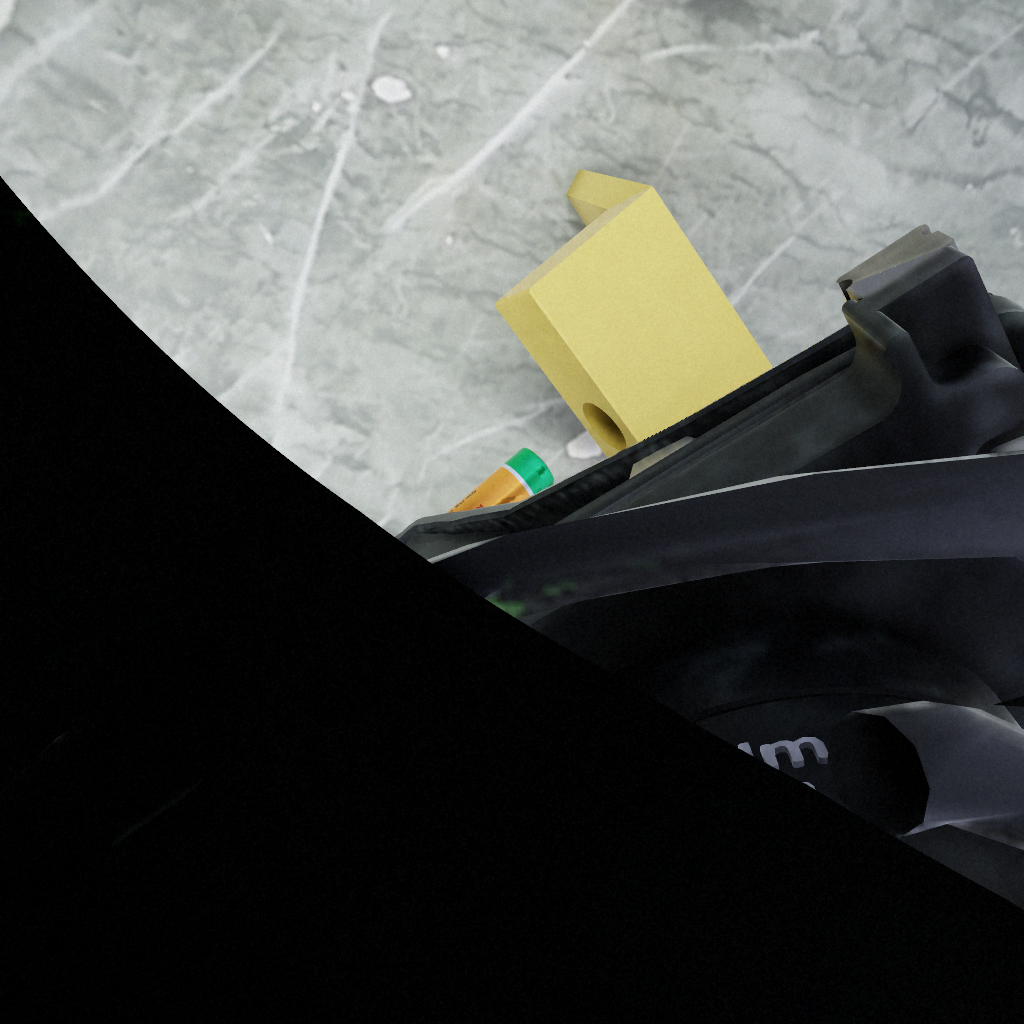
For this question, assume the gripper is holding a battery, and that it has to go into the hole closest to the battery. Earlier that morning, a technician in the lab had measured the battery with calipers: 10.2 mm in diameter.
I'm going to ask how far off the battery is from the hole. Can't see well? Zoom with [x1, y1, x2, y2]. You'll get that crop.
[470, 340, 660, 530]
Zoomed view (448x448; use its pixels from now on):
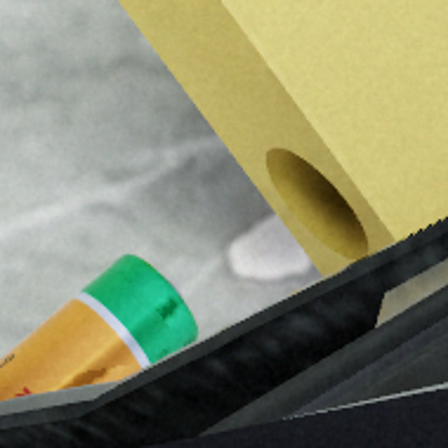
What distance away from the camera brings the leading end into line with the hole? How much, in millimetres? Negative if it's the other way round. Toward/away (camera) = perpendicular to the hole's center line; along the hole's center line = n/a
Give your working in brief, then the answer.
Leading end at (171, 287), hole at (316, 204)
Gap along the axis ≈ 16.3 mm
Pushed straight in, it lands at (302, 171)
Its miss has a component of 11.5 px nearer to the camera
Scale that way ≈ 3.72 px/mm
Offset = 11.5 / 3.72 = 3.1 mm
=> 3.1
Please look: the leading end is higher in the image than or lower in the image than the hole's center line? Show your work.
Leading end at (171, 287), hole at (316, 204)
Gap along the axis ≈ 16.3 mm
Pushed straight in, it lands at (302, 171)
Its miss has a component of 34.3 px toward the top of the picture
Scale that way ≈ 11.0 px/mm
Offset = 34.3 / 11.0 = 3.1 mm
=> higher
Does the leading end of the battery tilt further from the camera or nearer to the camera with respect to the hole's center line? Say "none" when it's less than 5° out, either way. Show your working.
If it were straight, the battery would be seen about 74° from end-on
It's seen about 75° from end-on
Its tail end leans 75 - 74 = 1° further from the camera, so its leading end points nearer to the camera
=> none
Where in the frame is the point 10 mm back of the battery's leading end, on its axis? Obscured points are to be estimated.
(88, 359)
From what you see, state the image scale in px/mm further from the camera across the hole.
3.7
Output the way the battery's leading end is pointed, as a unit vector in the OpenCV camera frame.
[0.74, -0.64, 0.20]
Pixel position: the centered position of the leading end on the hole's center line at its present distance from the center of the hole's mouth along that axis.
(188, 319)
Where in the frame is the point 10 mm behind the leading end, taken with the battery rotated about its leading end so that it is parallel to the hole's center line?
(89, 360)
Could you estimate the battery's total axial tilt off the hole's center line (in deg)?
1°
